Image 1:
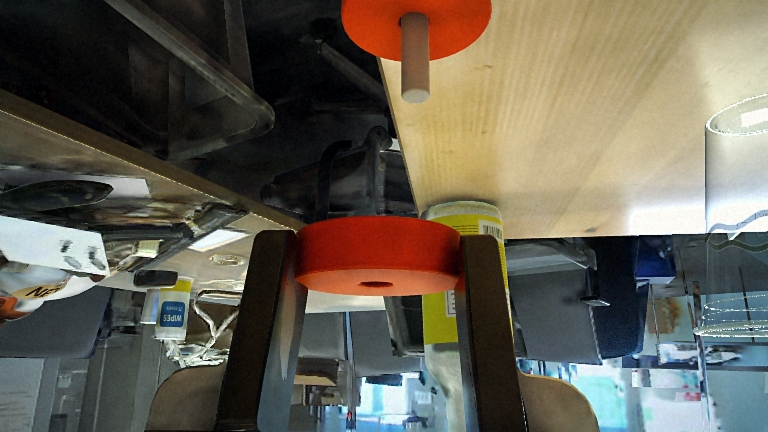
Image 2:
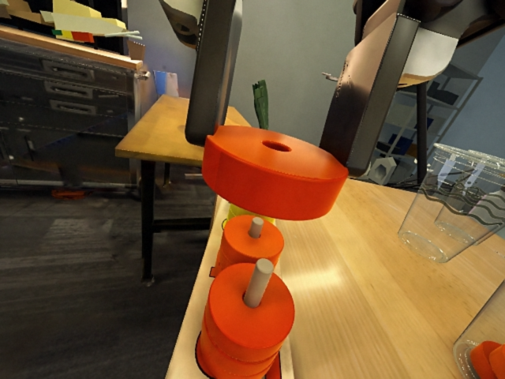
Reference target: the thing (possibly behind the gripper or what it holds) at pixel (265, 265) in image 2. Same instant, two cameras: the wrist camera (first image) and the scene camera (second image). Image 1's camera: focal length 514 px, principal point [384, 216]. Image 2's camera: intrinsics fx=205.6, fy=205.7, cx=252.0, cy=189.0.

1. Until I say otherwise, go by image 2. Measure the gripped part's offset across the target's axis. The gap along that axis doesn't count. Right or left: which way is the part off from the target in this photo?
It's off to the left.
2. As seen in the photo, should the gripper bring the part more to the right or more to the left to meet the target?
It should bring it more to the right.
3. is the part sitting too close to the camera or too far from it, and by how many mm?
too close to the camera, 3 mm
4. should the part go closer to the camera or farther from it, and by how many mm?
farther from the camera, 3 mm
